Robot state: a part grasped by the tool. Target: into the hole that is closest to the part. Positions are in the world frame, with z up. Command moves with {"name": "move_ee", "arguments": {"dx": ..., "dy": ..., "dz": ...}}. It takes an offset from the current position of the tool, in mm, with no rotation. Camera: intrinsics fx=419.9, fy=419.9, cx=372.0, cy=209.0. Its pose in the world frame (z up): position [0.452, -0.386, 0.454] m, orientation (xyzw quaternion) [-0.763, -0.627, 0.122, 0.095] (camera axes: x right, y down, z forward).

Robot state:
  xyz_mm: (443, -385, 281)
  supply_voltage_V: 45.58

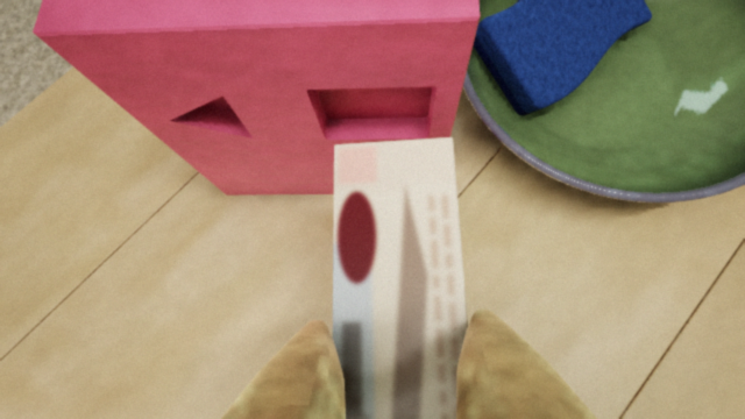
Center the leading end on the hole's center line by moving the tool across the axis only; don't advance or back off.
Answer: {"name": "move_ee", "arguments": {"dx": -2, "dy": -9, "dz": 4}}

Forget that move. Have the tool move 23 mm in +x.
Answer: {"name": "move_ee", "arguments": {"dx": 23, "dy": 0, "dz": 0}}
